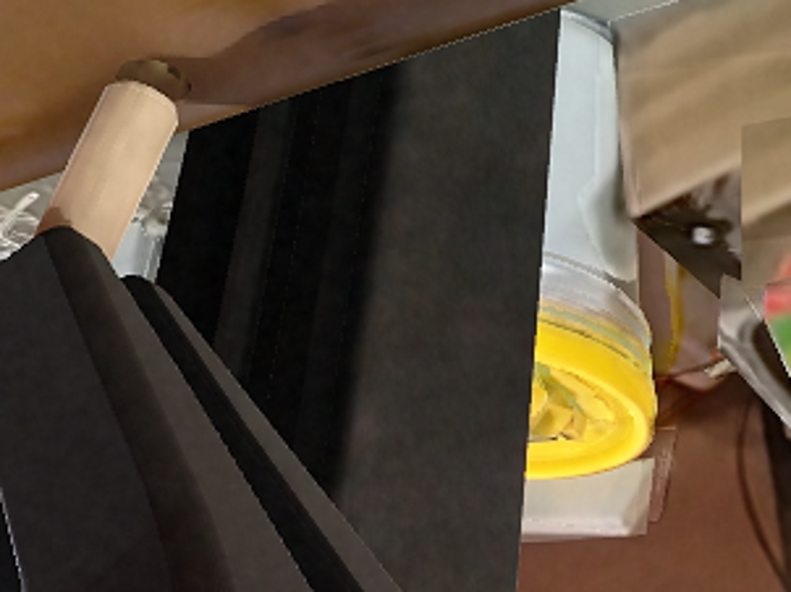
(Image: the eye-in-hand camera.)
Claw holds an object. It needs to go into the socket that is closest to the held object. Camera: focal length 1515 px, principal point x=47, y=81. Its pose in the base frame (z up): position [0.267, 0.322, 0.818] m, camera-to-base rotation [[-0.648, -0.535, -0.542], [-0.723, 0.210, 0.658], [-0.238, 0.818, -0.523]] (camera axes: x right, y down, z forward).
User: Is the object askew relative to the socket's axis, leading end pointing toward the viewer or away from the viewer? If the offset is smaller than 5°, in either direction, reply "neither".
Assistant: Toward

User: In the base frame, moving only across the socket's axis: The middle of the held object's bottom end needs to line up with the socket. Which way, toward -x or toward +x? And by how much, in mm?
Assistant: -x, 0.5 mm

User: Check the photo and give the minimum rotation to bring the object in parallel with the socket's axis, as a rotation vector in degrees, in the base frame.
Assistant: [18, 1, 0]

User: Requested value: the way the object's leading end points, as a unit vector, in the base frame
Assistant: [0.02, -0.30, -0.95]

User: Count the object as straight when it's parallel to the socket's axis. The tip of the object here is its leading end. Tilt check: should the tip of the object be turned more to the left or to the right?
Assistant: left

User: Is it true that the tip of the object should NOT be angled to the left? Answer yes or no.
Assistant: no
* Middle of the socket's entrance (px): x=153, y=81
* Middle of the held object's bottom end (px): x=145, y=96
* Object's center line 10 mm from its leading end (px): x=85, y=220
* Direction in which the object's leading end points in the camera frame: [0.43, -0.85, 0.29]
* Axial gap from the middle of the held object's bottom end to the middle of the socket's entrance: 1.7 mm
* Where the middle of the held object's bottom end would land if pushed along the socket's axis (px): x=150, y=77
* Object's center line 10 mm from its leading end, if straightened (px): x=115, y=218
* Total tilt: 18°
